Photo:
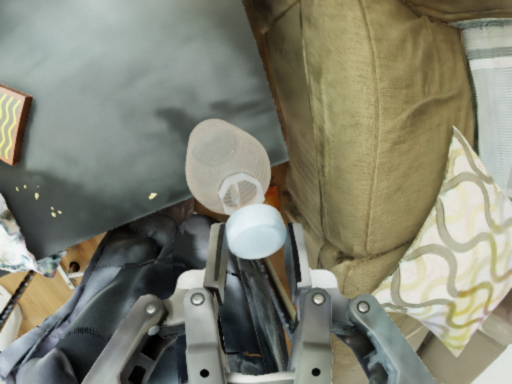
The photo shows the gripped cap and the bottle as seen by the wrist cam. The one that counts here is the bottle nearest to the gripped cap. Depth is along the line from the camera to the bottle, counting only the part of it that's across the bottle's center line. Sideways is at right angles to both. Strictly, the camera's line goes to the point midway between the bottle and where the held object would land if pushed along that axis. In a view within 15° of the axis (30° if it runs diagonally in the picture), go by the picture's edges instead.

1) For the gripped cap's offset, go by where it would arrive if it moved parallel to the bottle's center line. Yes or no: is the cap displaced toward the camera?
No
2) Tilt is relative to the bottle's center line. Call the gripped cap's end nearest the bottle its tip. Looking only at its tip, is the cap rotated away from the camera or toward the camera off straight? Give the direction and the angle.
Toward the camera, 17°
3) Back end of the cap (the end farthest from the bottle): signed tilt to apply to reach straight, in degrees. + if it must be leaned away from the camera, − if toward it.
-17°
